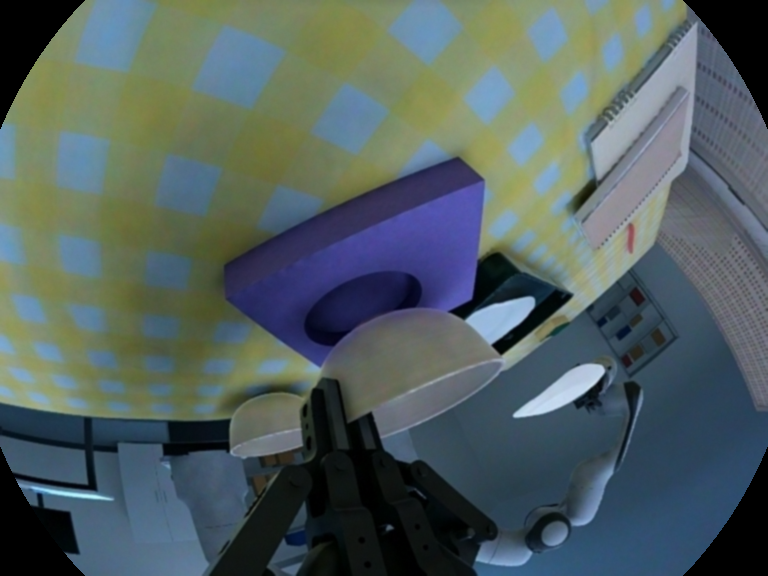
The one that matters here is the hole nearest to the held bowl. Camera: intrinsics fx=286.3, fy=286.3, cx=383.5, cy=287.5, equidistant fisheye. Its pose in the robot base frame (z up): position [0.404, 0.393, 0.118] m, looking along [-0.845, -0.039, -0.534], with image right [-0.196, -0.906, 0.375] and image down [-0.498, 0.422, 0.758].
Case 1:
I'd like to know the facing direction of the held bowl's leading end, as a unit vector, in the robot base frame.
[-0.03, 0.00, -1.00]
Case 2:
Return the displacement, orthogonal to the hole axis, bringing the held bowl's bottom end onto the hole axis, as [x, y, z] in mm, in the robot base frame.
[4.2, 4.3, 0.0]
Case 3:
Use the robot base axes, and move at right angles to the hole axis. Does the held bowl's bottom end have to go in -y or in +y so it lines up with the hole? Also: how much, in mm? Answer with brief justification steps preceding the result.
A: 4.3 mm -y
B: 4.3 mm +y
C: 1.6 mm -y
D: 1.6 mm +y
Move right ≈ -4.5 mm, along [-0.05, -1.00, 0.00]
Move away from the camera ≈ -4.0 mm, along [-1.00, 0.05, 0.00]
y: -4.5 × -1.0 + -4.0 × 0.05 = 4.3 mm
Final answer: B
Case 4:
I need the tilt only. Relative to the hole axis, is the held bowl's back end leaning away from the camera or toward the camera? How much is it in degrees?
2 degrees toward
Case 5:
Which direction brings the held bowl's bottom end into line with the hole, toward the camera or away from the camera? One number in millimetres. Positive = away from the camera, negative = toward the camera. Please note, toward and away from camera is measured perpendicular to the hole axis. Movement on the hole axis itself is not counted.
-4.0
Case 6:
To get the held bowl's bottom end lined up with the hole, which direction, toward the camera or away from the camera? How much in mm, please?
4.0 mm toward
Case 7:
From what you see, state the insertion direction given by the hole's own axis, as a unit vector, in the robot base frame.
[0.00, 0.00, -1.00]
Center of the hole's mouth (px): [365, 314]
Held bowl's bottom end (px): [380, 331]
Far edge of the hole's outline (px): [376, 337]
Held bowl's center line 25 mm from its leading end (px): [395, 364]
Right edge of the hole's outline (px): [421, 289]
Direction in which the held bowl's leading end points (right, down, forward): [-0.37, -0.74, 0.56]
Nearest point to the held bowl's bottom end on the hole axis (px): [373, 332]
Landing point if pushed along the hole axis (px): [372, 314]
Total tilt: 2 degrees
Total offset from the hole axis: 6.0 mm
